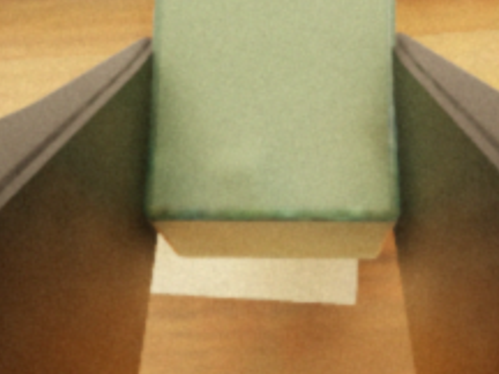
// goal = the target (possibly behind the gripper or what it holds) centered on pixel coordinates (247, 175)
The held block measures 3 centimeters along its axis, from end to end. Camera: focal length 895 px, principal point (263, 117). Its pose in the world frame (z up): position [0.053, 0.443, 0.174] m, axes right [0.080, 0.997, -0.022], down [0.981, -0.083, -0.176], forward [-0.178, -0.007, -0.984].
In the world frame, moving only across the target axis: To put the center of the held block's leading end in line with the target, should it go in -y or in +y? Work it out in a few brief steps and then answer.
Move right ≈ -5.8 mm, along [0.08, 1.00, 0.00]
Move down in the image ≈ -1.3 mm, along [1.00, -0.08, 0.00]
y: -5.8 × 1.0 + -1.3 × -0.08 = -5.7 mm
Answer: -y
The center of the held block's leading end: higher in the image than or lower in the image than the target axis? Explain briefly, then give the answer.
Leading end at (278, 161), target at (247, 175)
Gap along the axis ≈ 30.7 mm
Pushed straight on, it lands at (279, 182)
Its miss has a component of 7.3 px down in the image
Scale that way ≈ 5.47 px/mm
Offset = 7.3 / 5.47 = 1.3 mm
Answer: lower
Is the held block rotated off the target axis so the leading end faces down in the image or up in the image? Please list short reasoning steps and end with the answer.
Leading end at (278, 161)
20 mm back along its center line: (275, 122)
If it were straight, that would be at (277, 140)
The difference has a component of 18.9 px up in the image
At about 7.8 px/mm, that's 18.9 / 7.8 = 2.4 mm
Its top leans asin(2.4 / 20) = 7° that way, so its leading end points down in the image
Answer: down
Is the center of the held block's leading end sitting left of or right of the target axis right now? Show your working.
Leading end at (278, 161), target at (247, 175)
Gap along the axis ≈ 30.7 mm
Pushed straight on, it lands at (279, 182)
Its miss has a component of 31.8 px right
Scale that way ≈ 5.49 px/mm
Offset = 31.8 / 5.49 = 5.8 mm
Answer: right
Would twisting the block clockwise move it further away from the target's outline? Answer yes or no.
No
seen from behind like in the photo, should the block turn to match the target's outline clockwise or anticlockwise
clockwise
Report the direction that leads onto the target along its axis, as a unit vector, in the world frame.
[0.00, 0.00, -1.00]
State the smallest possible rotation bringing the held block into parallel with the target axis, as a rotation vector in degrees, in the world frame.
[0, 7, 0]
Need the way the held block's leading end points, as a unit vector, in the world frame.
[0.12, 0.00, -0.99]
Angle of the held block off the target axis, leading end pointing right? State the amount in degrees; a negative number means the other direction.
1
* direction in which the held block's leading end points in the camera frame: [0.03, 0.29, 0.96]
